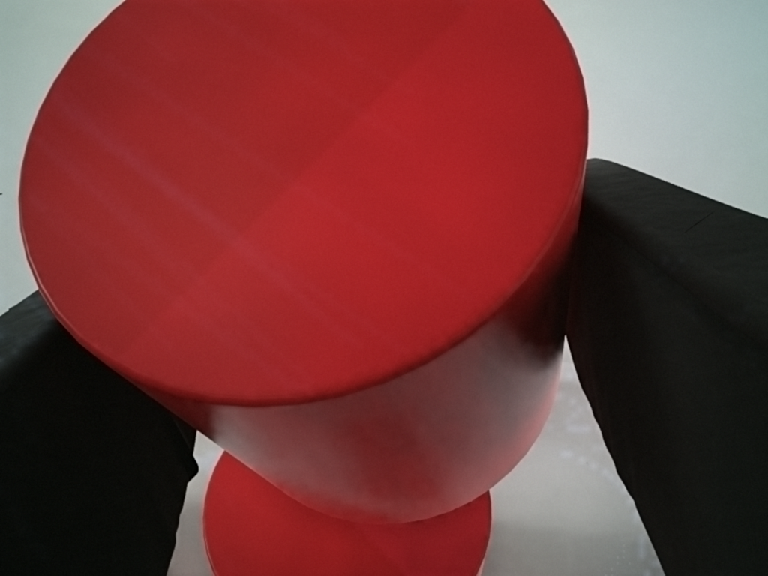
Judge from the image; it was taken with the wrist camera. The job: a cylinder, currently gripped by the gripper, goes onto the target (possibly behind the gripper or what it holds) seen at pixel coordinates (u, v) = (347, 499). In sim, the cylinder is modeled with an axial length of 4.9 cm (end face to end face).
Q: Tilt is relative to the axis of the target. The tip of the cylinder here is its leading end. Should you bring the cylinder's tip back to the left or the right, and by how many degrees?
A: The left, 10°

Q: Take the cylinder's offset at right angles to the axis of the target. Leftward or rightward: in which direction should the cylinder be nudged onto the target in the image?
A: Leftward

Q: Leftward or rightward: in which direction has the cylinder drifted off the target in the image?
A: Rightward

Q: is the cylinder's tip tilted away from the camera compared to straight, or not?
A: yes

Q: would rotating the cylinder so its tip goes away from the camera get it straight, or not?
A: no

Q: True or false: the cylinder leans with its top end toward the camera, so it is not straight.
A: True

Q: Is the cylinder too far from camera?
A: Yes
